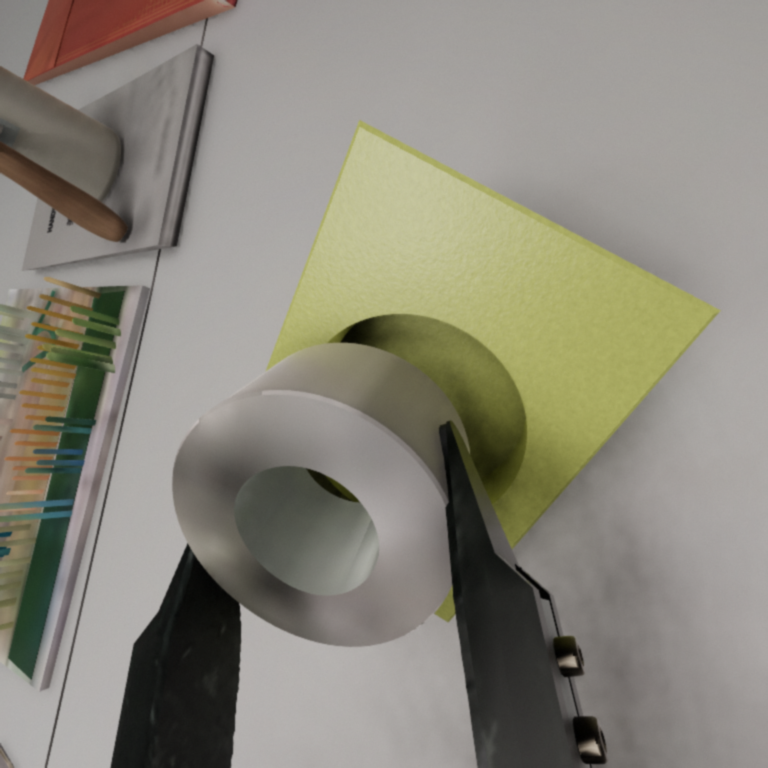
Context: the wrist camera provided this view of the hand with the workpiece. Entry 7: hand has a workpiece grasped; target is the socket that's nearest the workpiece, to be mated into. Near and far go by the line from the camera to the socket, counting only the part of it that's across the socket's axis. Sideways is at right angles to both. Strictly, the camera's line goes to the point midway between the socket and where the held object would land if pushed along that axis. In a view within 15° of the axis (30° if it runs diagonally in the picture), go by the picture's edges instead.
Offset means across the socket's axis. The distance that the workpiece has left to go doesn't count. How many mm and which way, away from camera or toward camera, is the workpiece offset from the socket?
11 mm away from the camera.
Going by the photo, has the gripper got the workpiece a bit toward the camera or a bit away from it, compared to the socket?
A bit away from the camera, 11 mm.
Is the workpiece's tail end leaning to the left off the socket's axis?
No
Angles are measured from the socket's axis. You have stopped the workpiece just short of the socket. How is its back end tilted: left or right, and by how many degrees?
Right, 3°
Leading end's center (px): (353,453)
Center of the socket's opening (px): (405,428)
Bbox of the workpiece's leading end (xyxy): [248, 341, 470, 546]
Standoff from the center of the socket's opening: 8 mm
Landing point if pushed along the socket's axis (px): (363,439)
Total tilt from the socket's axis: 3°
